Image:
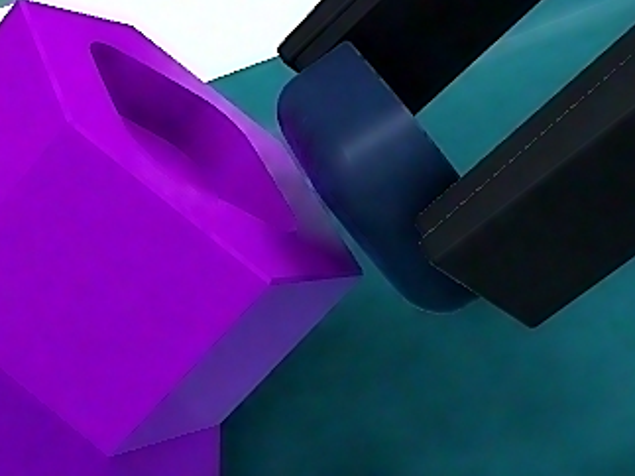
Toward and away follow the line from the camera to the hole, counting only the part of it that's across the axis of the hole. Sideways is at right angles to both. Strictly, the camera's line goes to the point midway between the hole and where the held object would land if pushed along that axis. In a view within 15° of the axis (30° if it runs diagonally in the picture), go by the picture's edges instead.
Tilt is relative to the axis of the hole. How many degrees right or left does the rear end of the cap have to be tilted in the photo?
12° left.

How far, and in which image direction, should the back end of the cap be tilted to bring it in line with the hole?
12° to the left

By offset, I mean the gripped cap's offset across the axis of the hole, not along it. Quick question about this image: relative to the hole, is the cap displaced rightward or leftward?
It's displaced rightward.

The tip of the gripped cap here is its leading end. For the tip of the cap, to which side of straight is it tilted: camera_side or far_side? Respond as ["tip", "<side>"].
["tip", "camera_side"]

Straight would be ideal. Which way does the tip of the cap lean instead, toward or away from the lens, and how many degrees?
Toward the lens, 11°
